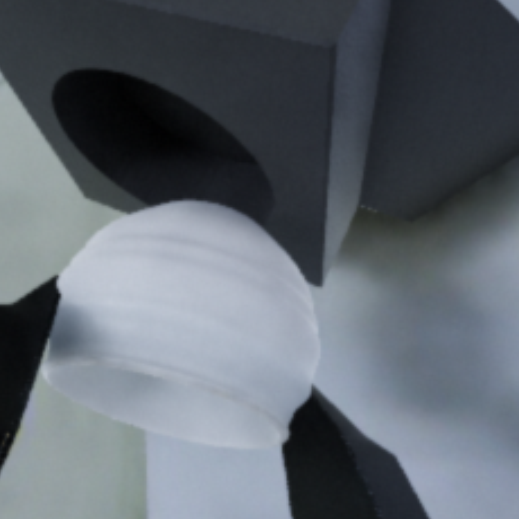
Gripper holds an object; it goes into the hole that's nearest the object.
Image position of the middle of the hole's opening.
[160, 162]
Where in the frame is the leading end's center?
[209, 236]
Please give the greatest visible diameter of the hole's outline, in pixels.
254 px
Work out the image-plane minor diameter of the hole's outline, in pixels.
109 px
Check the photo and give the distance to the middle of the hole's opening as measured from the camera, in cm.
15.2 cm
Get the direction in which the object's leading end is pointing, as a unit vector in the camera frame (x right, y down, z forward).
[0.24, -0.84, 0.49]
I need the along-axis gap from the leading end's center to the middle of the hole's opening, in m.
0.0144 m
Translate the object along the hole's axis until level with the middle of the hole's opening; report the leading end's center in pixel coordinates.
[234, 190]
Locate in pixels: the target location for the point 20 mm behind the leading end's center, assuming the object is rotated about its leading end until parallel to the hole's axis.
[172, 304]
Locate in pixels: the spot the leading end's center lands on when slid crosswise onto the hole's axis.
[134, 204]
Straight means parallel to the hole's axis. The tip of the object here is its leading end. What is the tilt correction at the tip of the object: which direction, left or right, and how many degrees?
Right, 10.4°
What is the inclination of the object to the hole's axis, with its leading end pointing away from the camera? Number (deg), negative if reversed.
11.4
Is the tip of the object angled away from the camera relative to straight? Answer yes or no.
yes
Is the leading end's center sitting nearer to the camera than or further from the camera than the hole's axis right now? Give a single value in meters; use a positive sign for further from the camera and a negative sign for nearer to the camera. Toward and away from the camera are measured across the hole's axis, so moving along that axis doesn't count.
-0.0076
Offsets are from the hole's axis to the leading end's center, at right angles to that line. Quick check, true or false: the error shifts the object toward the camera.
True
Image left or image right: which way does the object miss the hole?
Image right
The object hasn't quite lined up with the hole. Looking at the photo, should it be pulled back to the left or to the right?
It should be pulled back to the left.
